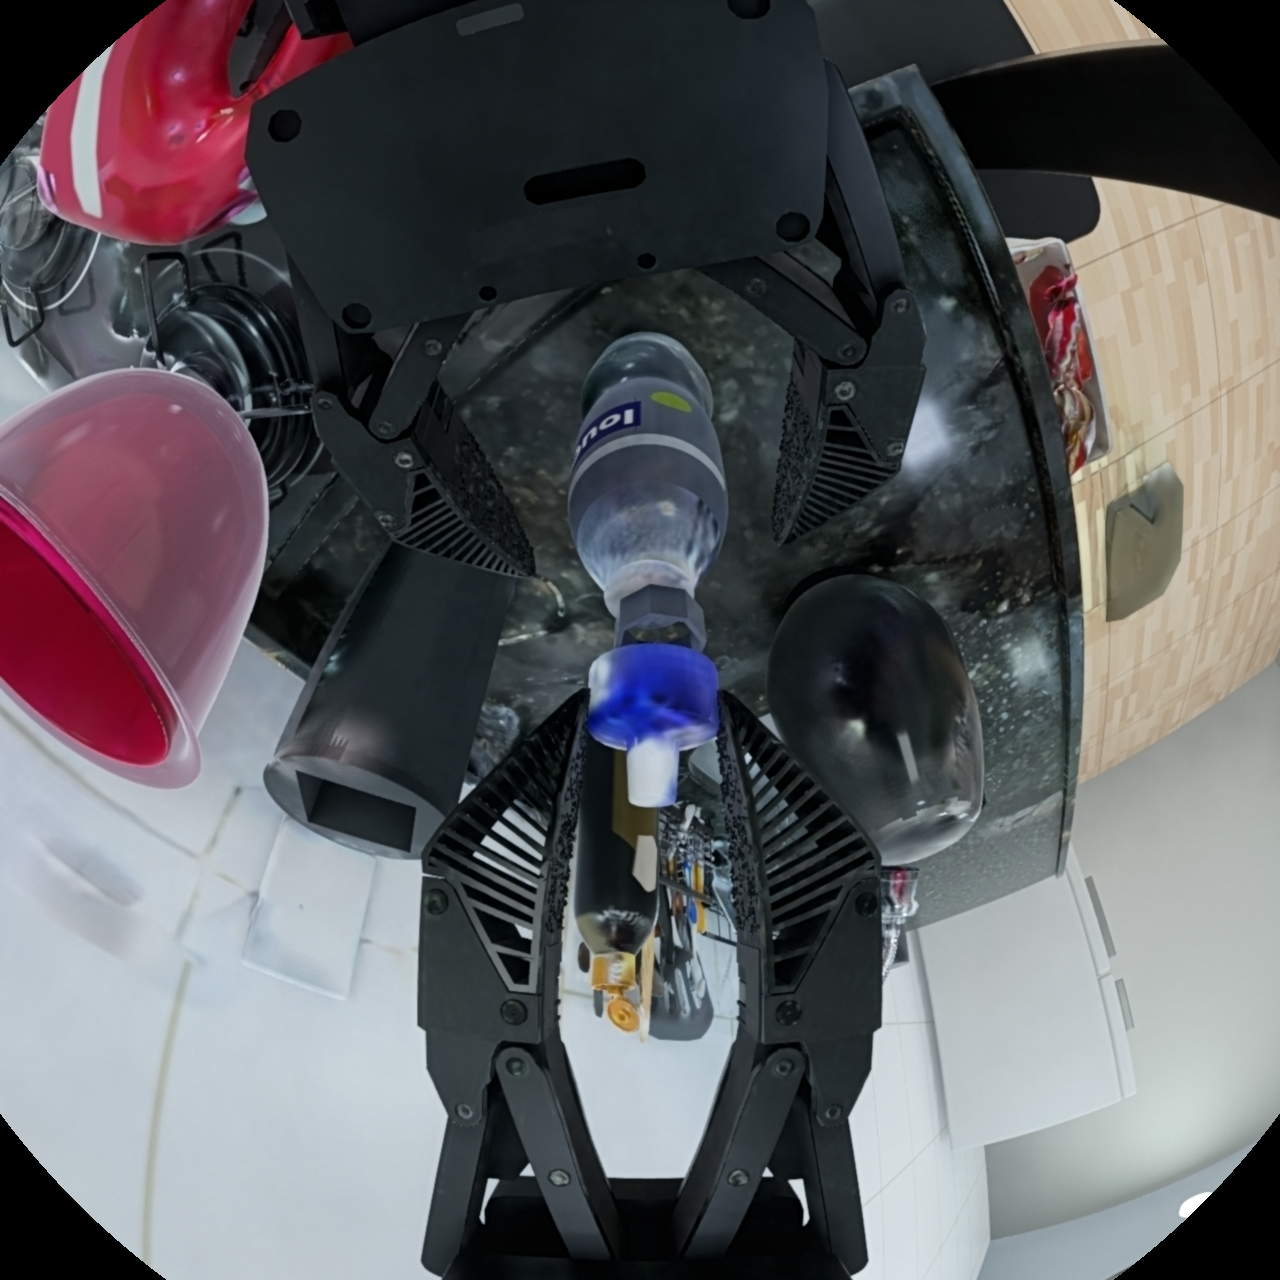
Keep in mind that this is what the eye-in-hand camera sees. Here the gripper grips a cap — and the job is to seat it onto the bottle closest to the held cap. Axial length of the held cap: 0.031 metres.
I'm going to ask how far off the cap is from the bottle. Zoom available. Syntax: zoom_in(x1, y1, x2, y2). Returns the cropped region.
zoom_in(510, 550, 830, 870)
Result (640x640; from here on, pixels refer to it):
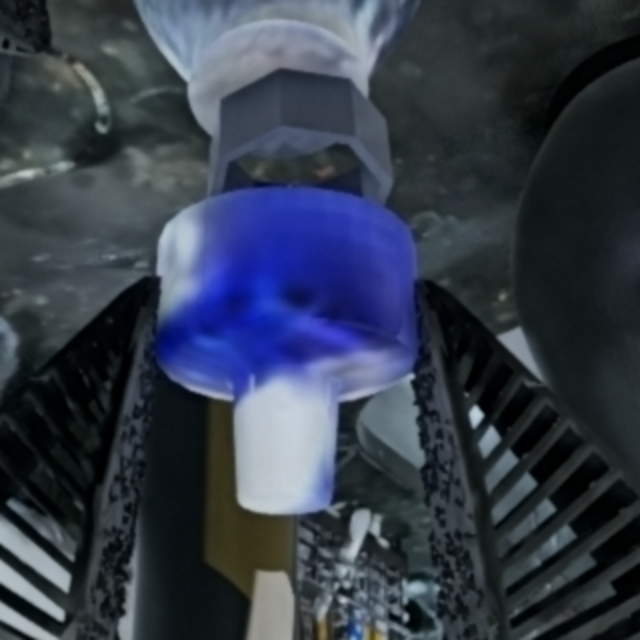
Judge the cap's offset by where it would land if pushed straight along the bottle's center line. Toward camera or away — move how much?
6.0 mm away from the camera.
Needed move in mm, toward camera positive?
-6.0 mm
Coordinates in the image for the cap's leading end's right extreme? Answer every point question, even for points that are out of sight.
[414, 245]
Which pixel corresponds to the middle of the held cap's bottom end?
[287, 246]
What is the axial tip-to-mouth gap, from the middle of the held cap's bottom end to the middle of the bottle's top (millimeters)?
14.4 mm
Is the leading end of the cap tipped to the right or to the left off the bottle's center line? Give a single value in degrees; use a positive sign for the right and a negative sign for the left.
1
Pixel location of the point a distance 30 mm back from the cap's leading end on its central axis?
[284, 496]
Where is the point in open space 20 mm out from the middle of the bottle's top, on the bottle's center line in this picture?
[302, 315]
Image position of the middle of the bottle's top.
[298, 195]
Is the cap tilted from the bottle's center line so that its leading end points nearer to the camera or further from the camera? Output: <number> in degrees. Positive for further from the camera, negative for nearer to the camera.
-16
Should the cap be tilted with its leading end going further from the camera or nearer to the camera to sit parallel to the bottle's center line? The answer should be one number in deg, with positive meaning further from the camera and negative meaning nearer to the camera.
16
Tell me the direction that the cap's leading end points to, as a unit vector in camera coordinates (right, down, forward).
[0.02, -0.87, 0.50]
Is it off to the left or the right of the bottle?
left
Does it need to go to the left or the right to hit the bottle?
right
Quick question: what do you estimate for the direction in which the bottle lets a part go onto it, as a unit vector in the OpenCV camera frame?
[0.01, -0.70, 0.72]
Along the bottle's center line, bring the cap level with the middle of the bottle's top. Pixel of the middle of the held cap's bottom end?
[285, 162]
